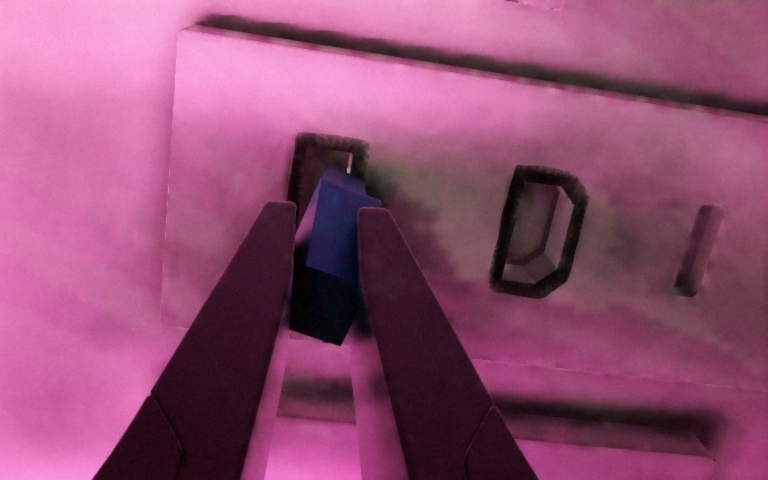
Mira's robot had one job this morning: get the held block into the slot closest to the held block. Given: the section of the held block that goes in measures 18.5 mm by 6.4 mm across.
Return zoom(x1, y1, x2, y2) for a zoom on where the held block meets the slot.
zoom(210, 70, 480, 340)
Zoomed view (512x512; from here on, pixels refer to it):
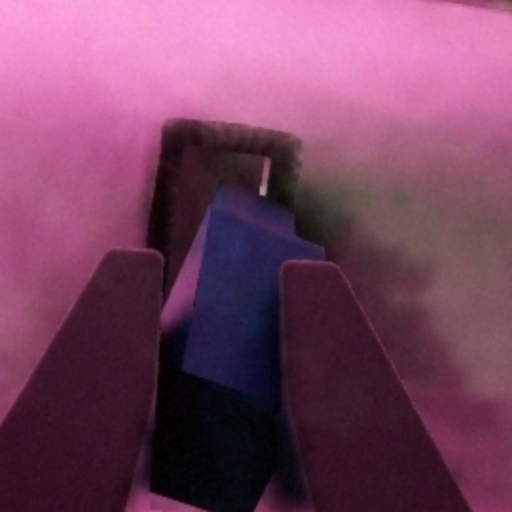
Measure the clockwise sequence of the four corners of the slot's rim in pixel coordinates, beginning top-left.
(182, 143), (272, 156), (240, 368), (155, 358)
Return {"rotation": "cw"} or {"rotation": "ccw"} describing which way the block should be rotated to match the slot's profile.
{"rotation": "ccw"}
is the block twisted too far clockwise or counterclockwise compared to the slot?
clockwise
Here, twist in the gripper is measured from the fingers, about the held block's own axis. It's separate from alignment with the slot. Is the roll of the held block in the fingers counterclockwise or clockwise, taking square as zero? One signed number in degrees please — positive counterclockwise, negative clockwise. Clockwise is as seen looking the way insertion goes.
-19
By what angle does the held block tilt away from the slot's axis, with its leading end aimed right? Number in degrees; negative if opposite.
0
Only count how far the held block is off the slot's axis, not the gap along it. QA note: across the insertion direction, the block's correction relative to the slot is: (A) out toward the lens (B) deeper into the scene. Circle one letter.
A
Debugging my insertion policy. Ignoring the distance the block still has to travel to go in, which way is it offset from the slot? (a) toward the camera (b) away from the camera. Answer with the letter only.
b
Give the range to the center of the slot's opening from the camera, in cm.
11.9 cm
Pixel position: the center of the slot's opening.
(212, 259)
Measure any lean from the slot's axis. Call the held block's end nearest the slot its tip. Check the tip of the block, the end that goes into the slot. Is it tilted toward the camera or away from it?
Toward the camera
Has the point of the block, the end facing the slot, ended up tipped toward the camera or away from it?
Toward the camera
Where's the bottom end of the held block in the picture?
(214, 286)
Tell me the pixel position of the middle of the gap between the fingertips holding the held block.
(211, 299)
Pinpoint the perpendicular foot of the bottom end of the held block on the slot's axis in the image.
(212, 266)
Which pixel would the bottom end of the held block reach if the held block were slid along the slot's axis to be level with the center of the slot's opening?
(214, 279)
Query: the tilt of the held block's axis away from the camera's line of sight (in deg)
25 deg
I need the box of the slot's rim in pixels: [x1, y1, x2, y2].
[155, 143, 272, 368]
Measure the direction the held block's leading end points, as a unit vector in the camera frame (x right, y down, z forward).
[-0.08, -0.44, 0.89]
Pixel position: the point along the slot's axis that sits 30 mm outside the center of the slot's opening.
(210, 401)
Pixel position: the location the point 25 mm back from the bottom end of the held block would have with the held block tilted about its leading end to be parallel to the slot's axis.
(213, 406)
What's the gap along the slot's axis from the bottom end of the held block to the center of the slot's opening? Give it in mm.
1.8 mm
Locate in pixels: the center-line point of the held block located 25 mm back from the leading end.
(215, 438)
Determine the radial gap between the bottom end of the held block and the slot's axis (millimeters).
1.8 mm
